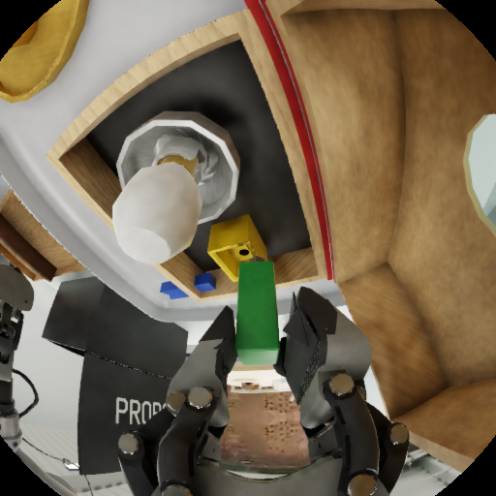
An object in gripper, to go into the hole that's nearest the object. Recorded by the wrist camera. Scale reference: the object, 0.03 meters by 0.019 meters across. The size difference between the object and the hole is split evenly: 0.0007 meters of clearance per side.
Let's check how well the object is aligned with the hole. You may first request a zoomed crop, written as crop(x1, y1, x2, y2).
crop(140, 220, 340, 420)
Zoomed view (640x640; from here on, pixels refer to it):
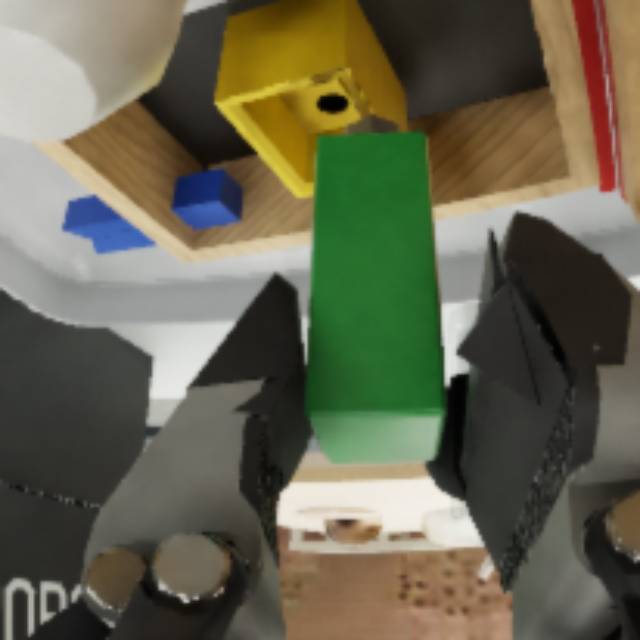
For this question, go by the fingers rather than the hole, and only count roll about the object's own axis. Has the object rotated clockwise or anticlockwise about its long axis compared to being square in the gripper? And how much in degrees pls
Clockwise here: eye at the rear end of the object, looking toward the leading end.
anticlockwise, 2°
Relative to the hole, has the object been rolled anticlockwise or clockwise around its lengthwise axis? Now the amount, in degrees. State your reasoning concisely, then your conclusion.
Across its leading end, its midline runs from (347, 151) to (399, 149)
Matched to the hole, that would run from (349, 156) to (398, 144)
So it's rolled about 17° clockwise
=> clockwise, 17°
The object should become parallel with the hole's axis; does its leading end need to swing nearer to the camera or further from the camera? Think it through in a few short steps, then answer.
If it were straight, the object would be seen about 56° from end-on
It's seen about 51° from end-on
Its rear end leans 56 - 51 = 5° nearer to the camera, so its leading end points further from the camera
=> nearer
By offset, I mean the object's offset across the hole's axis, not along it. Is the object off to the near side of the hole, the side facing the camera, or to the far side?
near
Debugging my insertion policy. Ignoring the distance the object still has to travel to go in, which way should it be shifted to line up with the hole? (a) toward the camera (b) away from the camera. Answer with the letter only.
b
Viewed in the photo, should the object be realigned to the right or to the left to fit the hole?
Left
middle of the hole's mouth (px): (318, 142)
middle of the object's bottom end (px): (373, 150)
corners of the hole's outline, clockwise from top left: (230, 107), (339, 79), (397, 172), (302, 192)
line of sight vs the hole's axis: 55°
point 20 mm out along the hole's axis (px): (316, 230)
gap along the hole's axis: 5.0 mm
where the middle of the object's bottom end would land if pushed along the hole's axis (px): (372, 129)
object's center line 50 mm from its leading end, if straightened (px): (380, 410)
